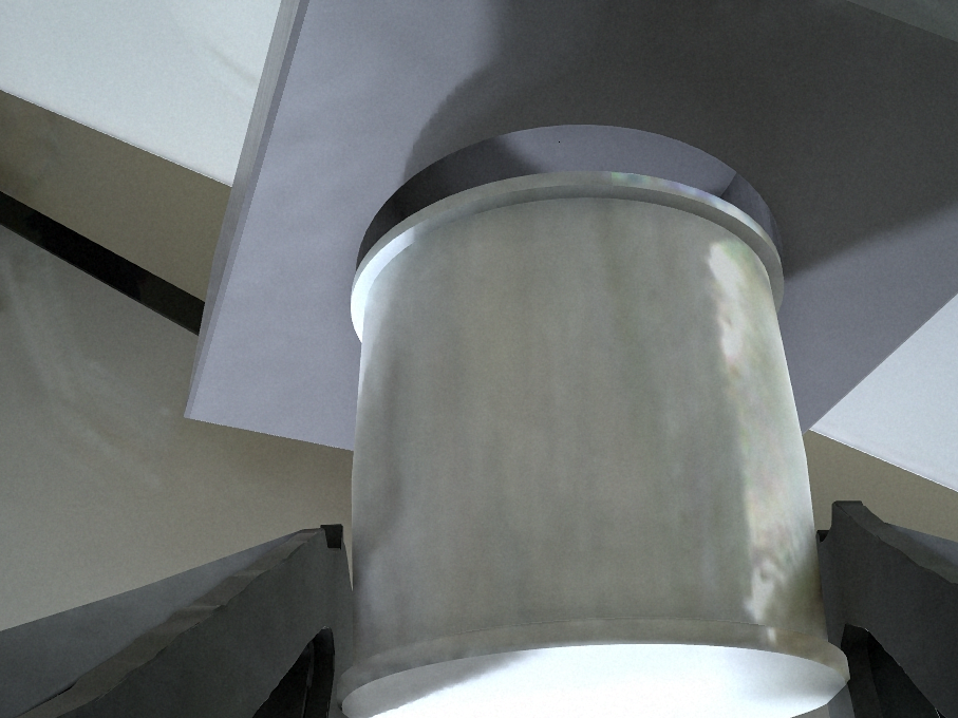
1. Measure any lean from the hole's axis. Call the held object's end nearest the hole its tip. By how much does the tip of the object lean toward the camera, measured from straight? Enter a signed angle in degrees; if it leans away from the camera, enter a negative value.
9°

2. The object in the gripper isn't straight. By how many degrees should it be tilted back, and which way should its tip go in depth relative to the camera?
9°, tip away from the camera

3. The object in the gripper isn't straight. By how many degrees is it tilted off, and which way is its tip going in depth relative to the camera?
9°, tip toward the camera

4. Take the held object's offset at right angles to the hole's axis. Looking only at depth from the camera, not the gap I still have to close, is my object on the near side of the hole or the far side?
It's on the near side.
